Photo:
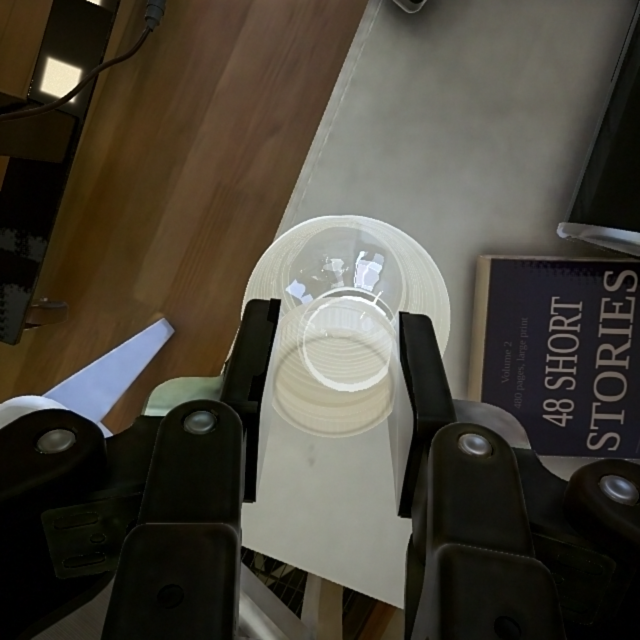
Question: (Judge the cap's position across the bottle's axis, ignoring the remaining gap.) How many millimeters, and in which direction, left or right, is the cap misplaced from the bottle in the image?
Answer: 3.6 mm, left
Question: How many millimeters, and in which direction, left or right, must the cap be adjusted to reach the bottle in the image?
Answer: 3.6 mm, right
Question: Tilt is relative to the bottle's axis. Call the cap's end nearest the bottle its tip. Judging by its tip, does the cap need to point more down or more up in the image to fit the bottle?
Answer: down
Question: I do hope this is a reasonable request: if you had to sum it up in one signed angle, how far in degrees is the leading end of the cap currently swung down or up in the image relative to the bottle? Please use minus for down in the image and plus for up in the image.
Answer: +22°
